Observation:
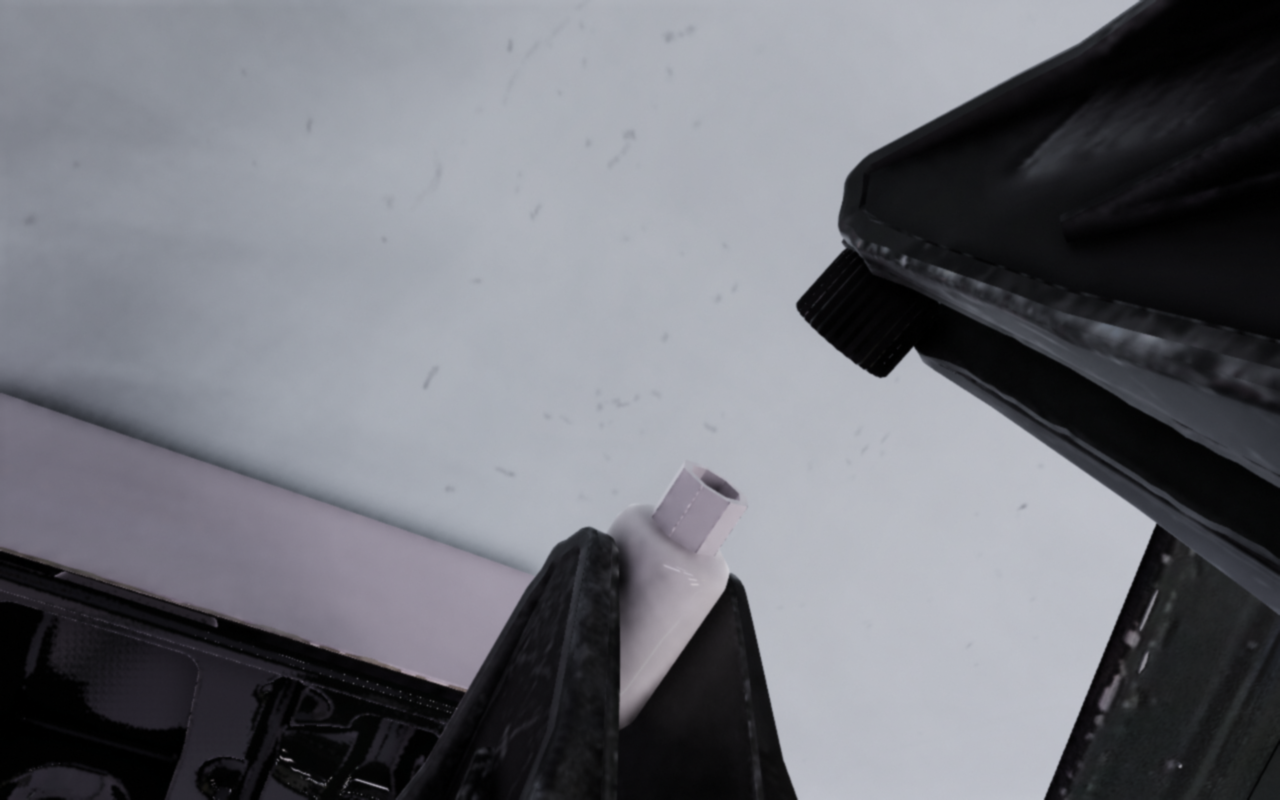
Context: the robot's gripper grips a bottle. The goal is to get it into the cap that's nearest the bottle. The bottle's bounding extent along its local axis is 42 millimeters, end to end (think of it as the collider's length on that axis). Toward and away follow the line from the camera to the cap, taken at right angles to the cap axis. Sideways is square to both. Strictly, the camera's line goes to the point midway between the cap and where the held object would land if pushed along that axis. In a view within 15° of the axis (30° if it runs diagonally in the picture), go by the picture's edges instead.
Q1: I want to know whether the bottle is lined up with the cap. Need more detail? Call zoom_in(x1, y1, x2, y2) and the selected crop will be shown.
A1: zoom_in(440, 280, 920, 760)
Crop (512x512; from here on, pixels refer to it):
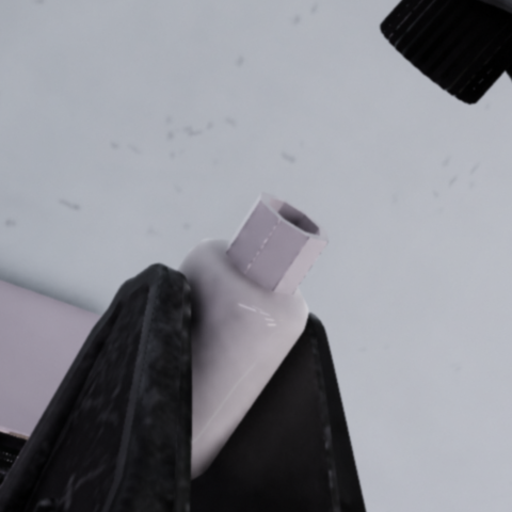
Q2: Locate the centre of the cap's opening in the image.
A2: (425, 65)
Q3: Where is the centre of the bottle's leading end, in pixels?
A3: (294, 216)
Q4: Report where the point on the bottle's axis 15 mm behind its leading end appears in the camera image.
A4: (239, 299)
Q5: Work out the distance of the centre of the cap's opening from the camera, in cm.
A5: 10.7 cm
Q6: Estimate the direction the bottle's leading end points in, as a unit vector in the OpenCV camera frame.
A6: [0.51, -0.83, -0.21]
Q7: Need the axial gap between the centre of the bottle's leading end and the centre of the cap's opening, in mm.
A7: 27.7
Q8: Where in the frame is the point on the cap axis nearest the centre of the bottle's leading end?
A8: (292, 213)
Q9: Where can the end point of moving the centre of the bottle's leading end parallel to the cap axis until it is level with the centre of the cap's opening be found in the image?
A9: (427, 67)
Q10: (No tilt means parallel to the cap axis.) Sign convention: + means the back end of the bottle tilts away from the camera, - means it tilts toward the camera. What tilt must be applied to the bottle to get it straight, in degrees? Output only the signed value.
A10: +7
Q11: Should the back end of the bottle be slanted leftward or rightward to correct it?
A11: It should be slanted leftward.
